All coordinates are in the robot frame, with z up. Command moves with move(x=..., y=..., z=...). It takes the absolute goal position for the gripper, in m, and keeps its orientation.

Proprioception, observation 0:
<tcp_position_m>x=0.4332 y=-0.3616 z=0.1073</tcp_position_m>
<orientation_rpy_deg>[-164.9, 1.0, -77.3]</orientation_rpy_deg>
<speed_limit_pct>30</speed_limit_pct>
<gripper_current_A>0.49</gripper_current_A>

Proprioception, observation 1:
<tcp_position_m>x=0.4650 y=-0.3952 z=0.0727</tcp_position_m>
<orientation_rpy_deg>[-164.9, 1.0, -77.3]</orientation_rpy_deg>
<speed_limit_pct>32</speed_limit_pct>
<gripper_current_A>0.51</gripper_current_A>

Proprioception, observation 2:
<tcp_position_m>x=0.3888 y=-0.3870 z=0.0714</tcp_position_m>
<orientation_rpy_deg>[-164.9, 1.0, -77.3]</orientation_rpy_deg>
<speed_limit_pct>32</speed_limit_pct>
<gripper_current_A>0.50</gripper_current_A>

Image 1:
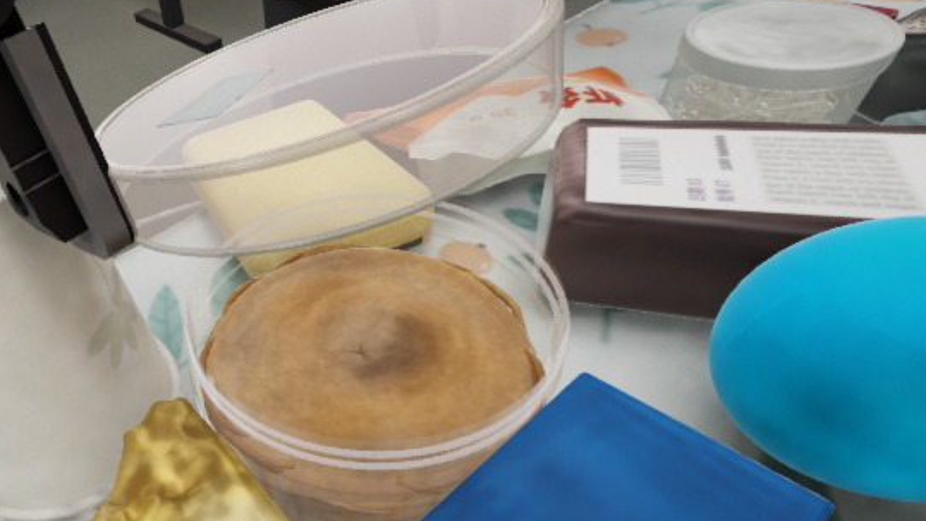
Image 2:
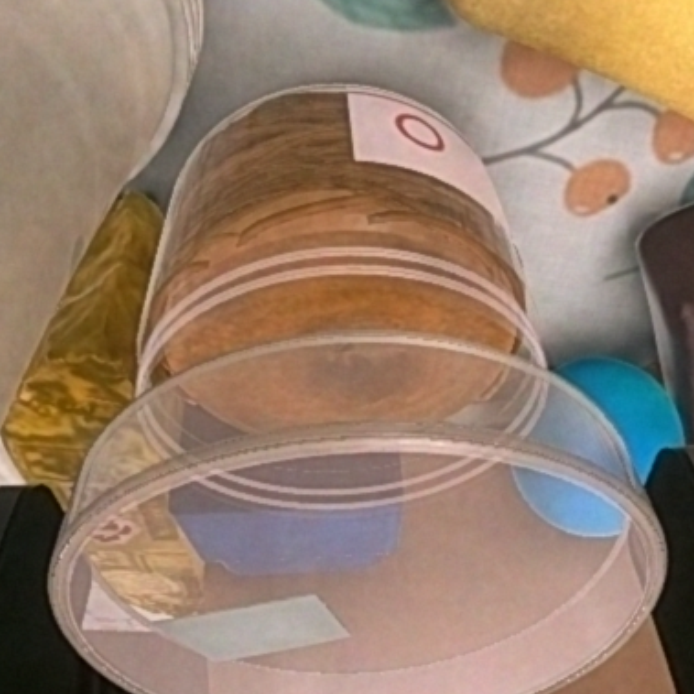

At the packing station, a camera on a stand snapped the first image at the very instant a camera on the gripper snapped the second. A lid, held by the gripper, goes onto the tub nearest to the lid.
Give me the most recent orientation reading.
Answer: [-164.9, 1.0, -77.3]

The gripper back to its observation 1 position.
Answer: move(x=0.4650, y=-0.3952, z=0.0727)

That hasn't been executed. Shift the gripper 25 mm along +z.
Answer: move(x=0.3888, y=-0.3870, z=0.0964)
